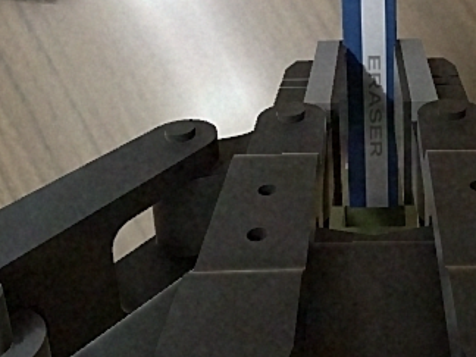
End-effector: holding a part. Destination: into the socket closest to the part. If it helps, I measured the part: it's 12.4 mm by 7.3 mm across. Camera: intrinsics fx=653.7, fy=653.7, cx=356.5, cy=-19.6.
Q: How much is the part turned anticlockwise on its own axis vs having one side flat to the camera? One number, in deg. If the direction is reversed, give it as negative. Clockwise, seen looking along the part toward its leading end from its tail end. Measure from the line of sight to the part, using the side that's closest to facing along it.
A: 1
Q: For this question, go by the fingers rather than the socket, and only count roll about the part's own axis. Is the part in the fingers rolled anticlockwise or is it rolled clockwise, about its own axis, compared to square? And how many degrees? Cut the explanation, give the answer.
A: 1° anticlockwise
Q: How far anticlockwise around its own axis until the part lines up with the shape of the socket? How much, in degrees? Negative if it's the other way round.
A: -3
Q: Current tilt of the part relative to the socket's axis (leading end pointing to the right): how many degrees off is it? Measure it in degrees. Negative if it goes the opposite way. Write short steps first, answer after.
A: Leading end at (373, 199)
50 mm back along its center line: (369, 12)
If it were straight, that would be at (365, 6)
The difference has a component of 3.6 px to the right
At about 4.22 px/mm, that's 3.6 / 4.22 = 0.9 mm
Its tail end leans asin(0.9 / 50) = 1° that way, so its leading end points to the left
Final answer: -1
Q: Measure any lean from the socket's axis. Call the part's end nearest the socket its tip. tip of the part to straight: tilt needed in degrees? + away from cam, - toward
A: -7°
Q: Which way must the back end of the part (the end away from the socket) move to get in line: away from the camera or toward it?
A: Away from the camera
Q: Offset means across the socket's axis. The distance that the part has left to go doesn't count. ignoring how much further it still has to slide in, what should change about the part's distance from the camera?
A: make it closer
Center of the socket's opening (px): (374, 215)
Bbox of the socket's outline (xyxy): [341, 205, 405, 227]
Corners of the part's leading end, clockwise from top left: (349, 191), (397, 190), (398, 207), (348, 209)
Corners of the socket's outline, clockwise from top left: (344, 205), (405, 205), (405, 226), (341, 227)
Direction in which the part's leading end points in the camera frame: [0.03, 0.96, 0.27]
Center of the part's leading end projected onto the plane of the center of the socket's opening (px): (373, 206)
